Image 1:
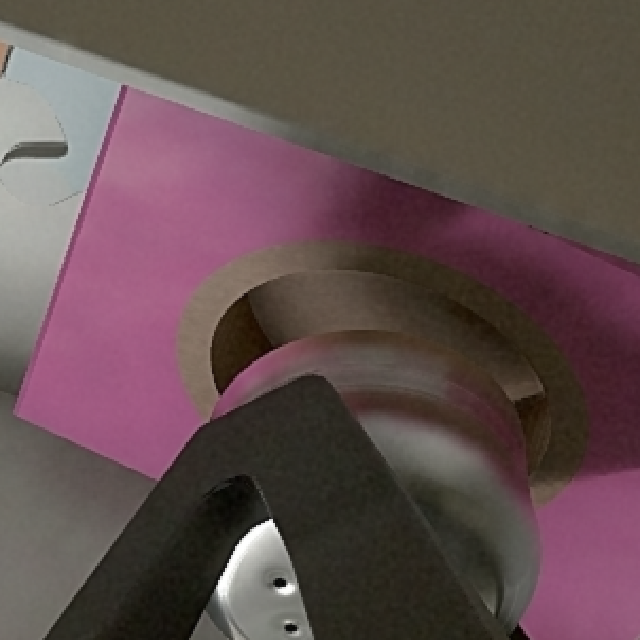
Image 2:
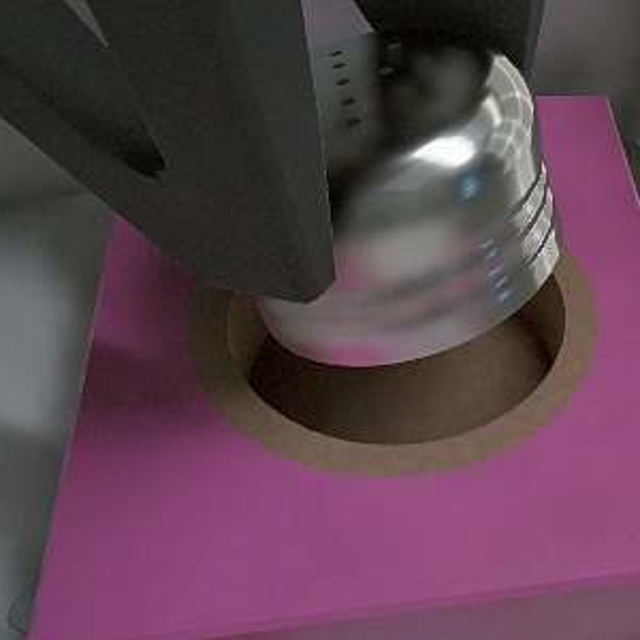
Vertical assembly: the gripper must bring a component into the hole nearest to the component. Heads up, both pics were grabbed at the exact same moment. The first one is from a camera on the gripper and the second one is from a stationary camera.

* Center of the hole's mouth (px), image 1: [376, 398]
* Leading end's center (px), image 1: [363, 457]
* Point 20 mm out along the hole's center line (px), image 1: [323, 545]
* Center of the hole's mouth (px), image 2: [402, 309]
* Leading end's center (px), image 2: [413, 259]
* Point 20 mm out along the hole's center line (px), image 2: [394, 171]
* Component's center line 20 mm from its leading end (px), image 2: [349, 94]
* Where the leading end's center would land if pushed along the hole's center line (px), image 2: [415, 301]
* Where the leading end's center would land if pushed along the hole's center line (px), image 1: [380, 410]
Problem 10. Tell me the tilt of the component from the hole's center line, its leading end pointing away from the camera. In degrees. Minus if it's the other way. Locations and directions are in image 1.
14
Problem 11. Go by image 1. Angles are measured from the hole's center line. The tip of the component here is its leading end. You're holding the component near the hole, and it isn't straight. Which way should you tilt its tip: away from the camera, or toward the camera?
toward
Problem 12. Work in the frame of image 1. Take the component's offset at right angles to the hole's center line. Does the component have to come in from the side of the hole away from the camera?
Yes
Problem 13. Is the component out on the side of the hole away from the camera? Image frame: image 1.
Yes
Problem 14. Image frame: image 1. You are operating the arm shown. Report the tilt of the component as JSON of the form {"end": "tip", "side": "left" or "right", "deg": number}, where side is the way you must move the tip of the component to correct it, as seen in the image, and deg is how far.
{"end": "tip", "side": "right", "deg": 12}
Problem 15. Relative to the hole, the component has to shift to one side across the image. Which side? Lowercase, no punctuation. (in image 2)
left
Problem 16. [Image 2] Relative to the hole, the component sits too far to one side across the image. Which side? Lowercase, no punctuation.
right
